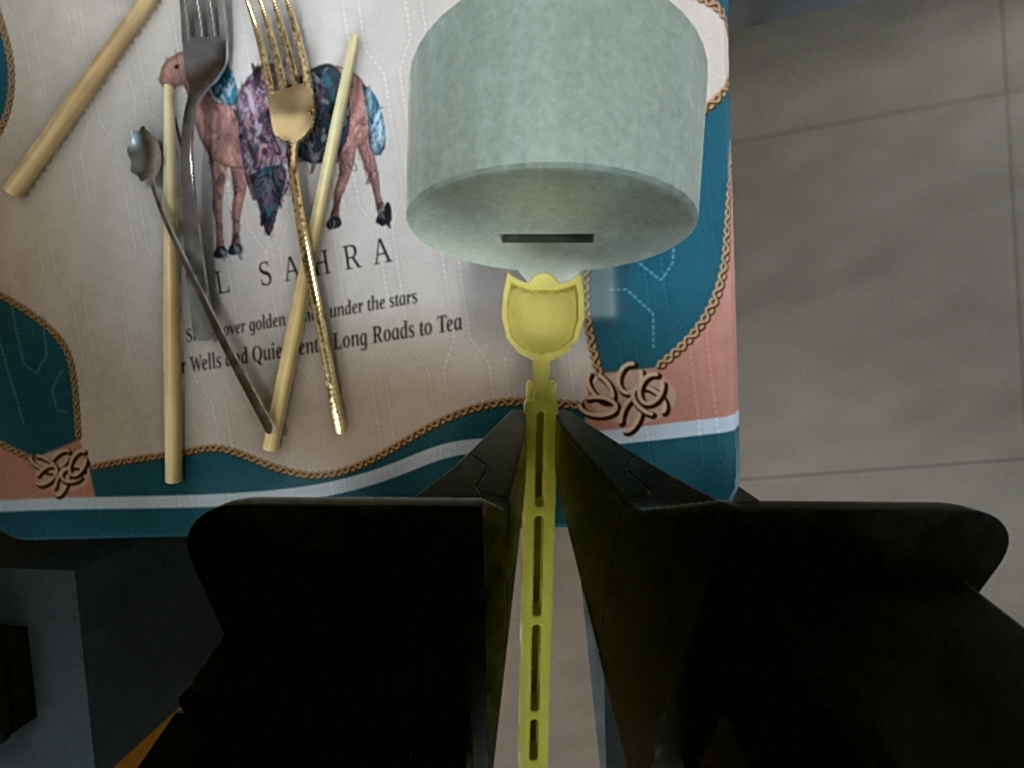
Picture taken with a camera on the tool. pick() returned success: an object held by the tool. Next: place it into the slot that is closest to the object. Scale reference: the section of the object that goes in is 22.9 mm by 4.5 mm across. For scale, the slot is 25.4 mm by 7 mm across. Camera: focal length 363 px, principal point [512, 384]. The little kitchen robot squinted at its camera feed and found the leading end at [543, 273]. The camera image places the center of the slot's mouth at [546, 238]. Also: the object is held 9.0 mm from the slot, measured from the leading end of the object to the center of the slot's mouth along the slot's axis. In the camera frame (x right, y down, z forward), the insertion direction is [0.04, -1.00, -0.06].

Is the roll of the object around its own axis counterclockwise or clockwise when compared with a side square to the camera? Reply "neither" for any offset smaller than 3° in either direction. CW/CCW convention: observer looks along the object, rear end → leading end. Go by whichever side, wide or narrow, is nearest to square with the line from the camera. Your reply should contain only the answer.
clockwise
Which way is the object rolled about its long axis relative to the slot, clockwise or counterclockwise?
clockwise
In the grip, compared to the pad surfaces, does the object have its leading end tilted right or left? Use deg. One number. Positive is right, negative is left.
0
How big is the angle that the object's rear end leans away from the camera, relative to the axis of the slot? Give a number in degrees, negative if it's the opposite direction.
4
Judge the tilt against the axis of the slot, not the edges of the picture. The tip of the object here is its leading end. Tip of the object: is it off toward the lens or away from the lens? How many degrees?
Toward the lens, 4°
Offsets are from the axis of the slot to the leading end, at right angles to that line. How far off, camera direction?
2 mm too far from the camera.
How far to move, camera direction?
2 mm toward the camera.
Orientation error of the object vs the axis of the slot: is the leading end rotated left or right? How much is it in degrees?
left, 1°
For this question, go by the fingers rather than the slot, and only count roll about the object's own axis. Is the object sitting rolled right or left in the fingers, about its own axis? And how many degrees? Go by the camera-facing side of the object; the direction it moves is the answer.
right, 1°
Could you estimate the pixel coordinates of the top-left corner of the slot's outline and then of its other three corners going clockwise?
[498, 234], [595, 233], [593, 242], [502, 242]
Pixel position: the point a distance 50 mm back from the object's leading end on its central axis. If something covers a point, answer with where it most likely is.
[539, 448]
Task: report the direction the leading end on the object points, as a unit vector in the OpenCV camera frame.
[0.01, -0.99, -0.13]
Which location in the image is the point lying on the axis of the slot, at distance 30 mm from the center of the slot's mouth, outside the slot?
[541, 349]
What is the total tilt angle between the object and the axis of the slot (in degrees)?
4°
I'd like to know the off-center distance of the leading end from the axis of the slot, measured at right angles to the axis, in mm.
2 mm
